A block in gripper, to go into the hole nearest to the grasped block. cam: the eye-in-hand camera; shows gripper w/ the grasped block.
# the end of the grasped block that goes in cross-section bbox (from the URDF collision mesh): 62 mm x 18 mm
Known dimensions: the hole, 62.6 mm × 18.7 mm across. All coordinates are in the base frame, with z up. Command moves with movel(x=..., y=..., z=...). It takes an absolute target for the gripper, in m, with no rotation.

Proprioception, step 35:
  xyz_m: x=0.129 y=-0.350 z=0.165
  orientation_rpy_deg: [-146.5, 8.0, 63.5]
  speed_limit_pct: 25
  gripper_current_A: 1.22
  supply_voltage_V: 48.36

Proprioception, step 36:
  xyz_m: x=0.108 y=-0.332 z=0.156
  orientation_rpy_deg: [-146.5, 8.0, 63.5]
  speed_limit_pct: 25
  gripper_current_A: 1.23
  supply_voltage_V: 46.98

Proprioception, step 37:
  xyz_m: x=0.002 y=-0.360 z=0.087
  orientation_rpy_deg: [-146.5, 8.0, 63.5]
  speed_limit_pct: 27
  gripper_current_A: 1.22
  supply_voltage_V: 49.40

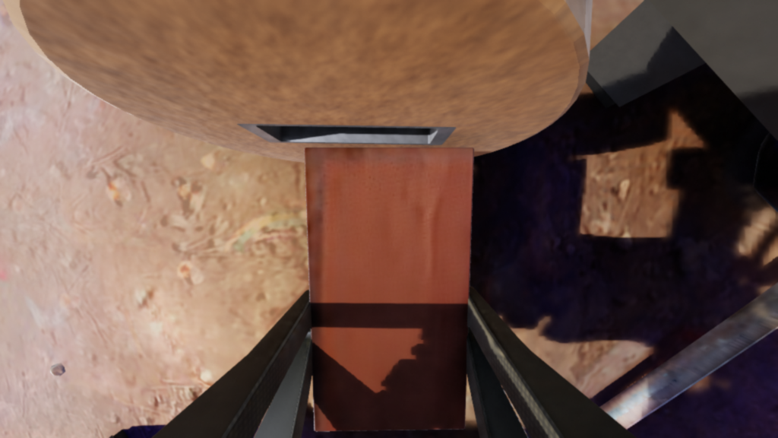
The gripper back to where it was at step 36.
movel(x=0.108, y=-0.332, z=0.156)
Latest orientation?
[-146.5, 8.0, 63.5]
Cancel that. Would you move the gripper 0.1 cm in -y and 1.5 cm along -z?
movel(x=0.002, y=-0.361, z=0.072)
